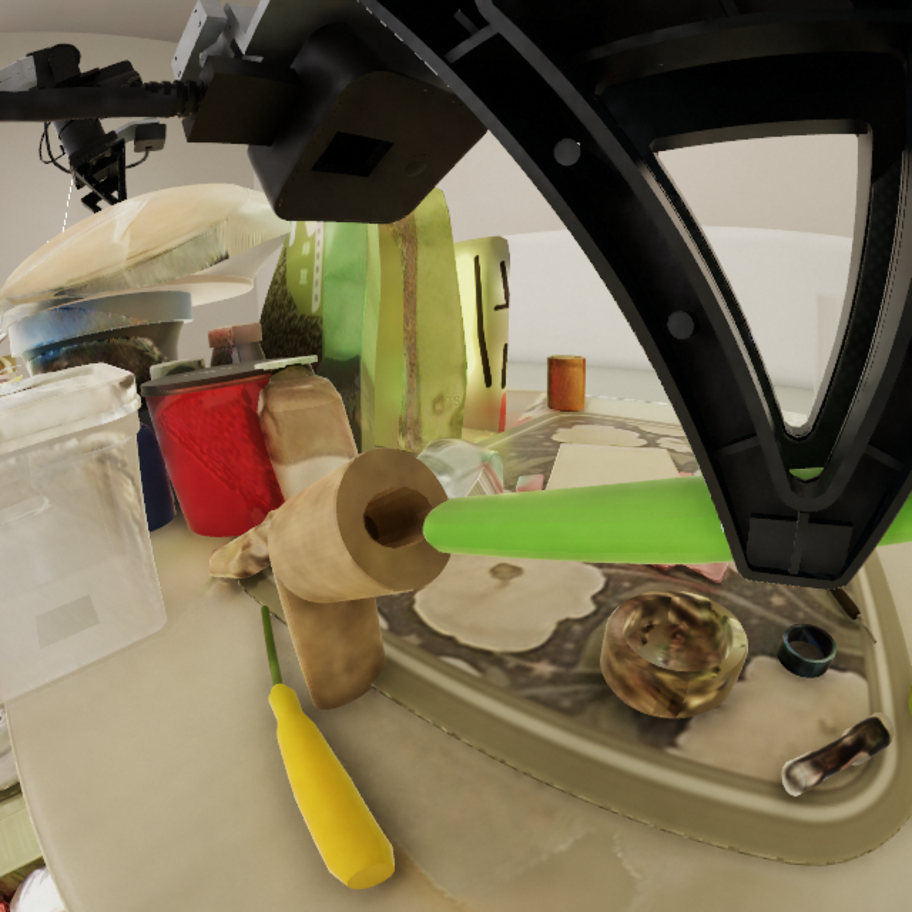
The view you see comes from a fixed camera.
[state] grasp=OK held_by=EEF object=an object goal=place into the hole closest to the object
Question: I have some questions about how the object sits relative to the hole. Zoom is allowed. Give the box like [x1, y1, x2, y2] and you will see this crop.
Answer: [340, 280, 830, 770]
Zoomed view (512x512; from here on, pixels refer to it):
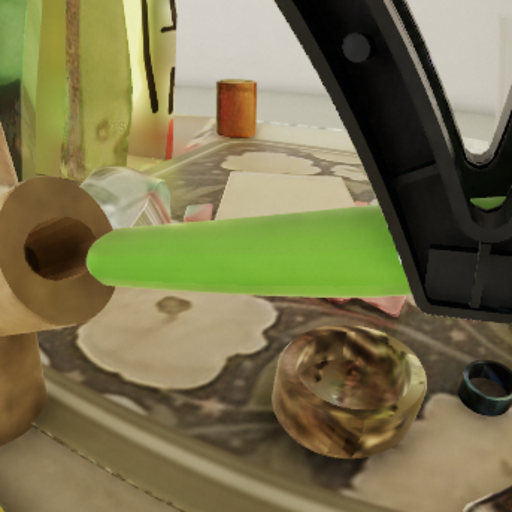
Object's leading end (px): (108, 256)
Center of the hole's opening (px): (62, 248)
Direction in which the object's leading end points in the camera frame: [-0.73, 0.10, 0.67]
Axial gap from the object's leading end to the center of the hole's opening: 7.7 mm
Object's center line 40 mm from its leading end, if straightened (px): (301, 189)
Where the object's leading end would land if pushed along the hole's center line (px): (83, 264)
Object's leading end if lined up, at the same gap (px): (87, 238)
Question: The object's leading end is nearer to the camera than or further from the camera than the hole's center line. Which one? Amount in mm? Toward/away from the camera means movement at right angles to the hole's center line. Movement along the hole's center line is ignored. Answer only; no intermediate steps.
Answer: Further, 3.6 mm
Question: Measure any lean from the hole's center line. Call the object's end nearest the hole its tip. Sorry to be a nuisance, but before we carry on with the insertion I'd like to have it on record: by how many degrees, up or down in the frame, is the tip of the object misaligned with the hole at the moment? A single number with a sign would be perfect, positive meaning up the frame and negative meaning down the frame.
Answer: +13°
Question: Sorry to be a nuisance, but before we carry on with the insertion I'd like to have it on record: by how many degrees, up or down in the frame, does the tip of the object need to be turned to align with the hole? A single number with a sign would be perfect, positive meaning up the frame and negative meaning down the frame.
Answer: -13°
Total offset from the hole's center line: 5.6 mm
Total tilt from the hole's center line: 13°
